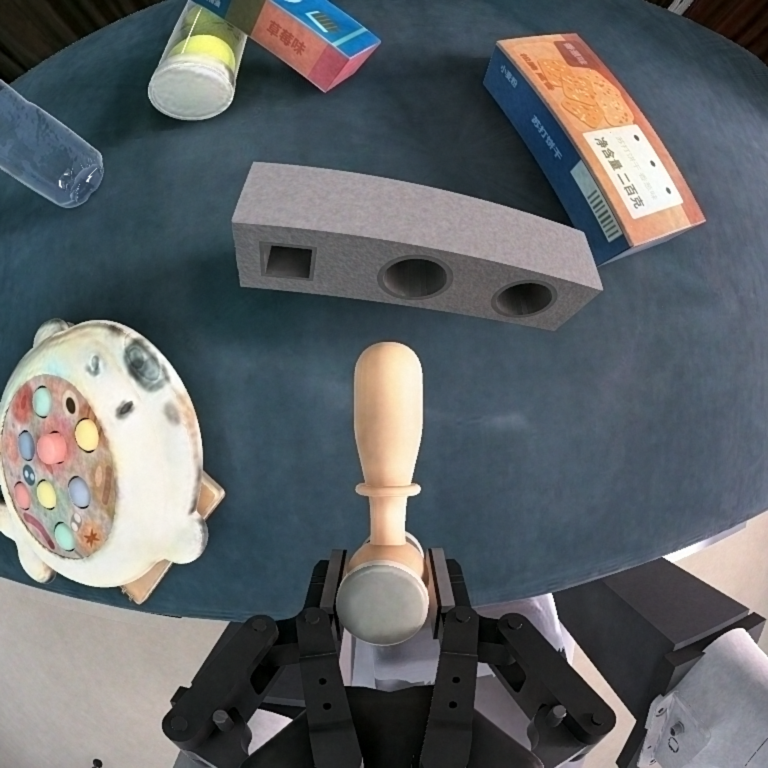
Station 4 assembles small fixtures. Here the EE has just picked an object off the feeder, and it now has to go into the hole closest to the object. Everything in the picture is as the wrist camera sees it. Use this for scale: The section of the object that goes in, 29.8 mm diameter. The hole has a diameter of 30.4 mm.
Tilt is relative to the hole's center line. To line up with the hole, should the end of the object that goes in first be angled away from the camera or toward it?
away

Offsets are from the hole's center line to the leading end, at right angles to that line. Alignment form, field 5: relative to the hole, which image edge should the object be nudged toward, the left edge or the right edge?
Right edge

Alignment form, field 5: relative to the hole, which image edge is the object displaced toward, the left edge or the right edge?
Left edge

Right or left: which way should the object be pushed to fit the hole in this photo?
It should be pushed to the right.

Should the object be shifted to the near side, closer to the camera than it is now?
Yes

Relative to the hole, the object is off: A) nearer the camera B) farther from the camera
B

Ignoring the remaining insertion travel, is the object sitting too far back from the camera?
Yes.
